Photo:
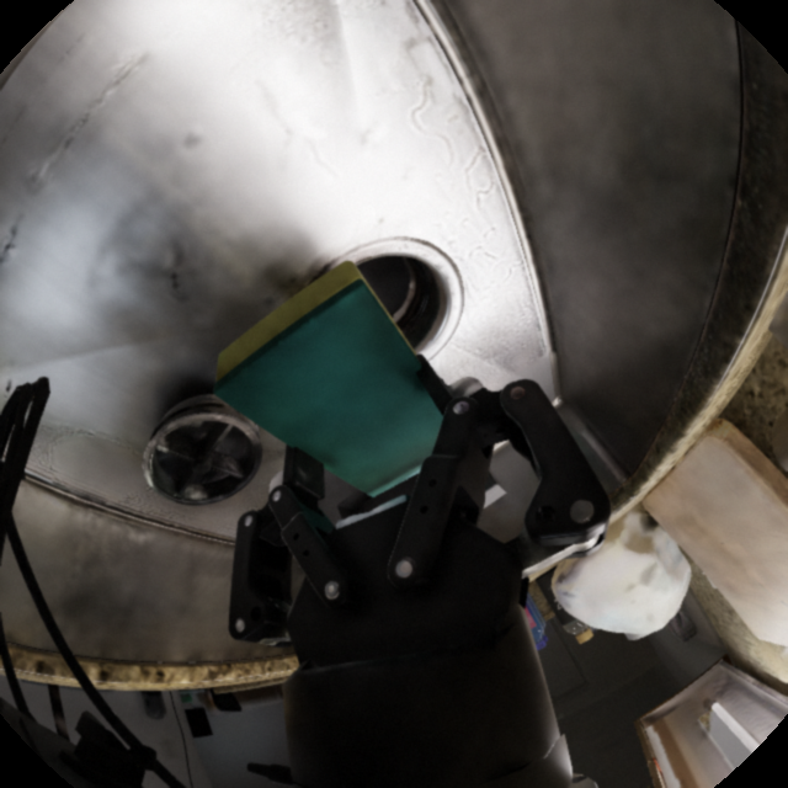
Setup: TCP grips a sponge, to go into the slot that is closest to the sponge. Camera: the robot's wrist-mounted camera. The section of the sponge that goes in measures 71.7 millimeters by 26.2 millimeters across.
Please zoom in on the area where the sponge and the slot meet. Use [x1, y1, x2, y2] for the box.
[250, 260, 620, 630]
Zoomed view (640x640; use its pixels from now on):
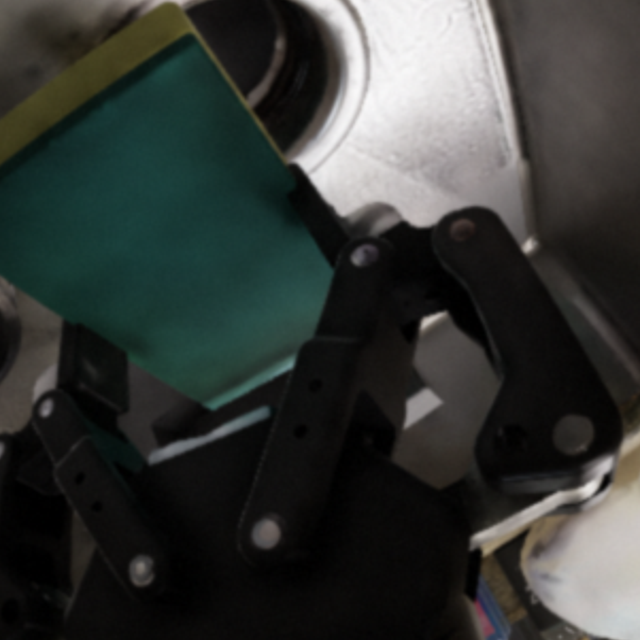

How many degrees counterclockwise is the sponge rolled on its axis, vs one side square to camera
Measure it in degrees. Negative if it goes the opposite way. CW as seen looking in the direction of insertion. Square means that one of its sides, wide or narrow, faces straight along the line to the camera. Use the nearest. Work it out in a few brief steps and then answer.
Across its leading end, its midline runs from [204, 384] to [369, 288]
Square to the camera, that would run from [217, 407] to [351, 268]
So it's rolled about 19° clockwise
Final answer: -19

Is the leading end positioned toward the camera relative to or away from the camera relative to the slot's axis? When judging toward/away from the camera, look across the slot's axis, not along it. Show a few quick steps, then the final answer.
Leading end at [284, 338], slot at [230, 405]
Gap along the axis ≈ 6.4 mm
Pushed straight in, it lands at [292, 343]
Its miss has a component of 25.1 px toward the camera
Scale that way ≈ 2.27 px/mm
Offset = 25.1 / 2.27 = 11.1 mm
Final answer: Toward

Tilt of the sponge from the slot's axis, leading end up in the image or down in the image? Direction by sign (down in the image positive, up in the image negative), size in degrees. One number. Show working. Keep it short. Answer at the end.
Leading end at [284, 338]
50 mm back along its center line: [218, 274]
If it were straight, that would be at [213, 289]
The difference has a component of 15.8 px up in the image
At about 3.31 px/mm, that's 15.8 / 3.31 = 4.8 mm
Its back end leans asin(4.8 / 50) = 6° that way, so its leading end points down in the image
Final answer: 6

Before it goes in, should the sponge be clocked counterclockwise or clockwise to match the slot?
counterclockwise

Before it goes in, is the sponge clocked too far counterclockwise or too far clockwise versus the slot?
clockwise

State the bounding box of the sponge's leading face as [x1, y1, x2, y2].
[195, 263, 384, 412]

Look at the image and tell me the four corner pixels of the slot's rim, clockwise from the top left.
[149, 423], [292, 325], [324, 382], [171, 480]
